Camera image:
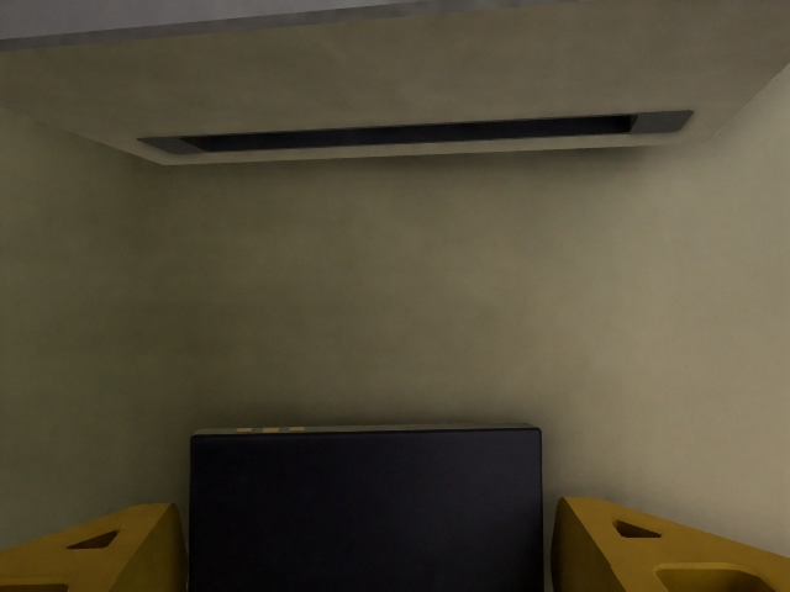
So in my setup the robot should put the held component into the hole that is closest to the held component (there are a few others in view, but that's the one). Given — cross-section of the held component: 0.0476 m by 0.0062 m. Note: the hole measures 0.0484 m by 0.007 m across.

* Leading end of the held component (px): (369, 427)
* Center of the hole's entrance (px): (397, 135)
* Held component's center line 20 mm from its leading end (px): (369, 574)
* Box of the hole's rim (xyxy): [176, 114, 639, 151]
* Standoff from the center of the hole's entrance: 35.4 mm
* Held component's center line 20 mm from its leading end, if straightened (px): (368, 571)
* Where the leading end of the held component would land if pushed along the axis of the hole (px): (371, 172)

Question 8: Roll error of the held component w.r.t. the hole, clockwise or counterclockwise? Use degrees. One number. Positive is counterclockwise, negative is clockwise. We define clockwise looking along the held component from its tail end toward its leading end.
-19

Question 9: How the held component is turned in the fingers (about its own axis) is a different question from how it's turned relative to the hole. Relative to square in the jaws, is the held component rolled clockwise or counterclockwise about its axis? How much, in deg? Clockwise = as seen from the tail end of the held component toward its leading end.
Clockwise, 5 degrees

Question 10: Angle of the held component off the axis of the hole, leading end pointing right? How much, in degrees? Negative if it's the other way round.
-1

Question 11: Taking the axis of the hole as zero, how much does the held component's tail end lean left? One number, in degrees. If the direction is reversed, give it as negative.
-1

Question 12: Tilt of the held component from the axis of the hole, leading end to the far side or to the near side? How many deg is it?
Far side, 2 degrees

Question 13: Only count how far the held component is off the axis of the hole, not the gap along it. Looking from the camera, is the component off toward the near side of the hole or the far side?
Far side
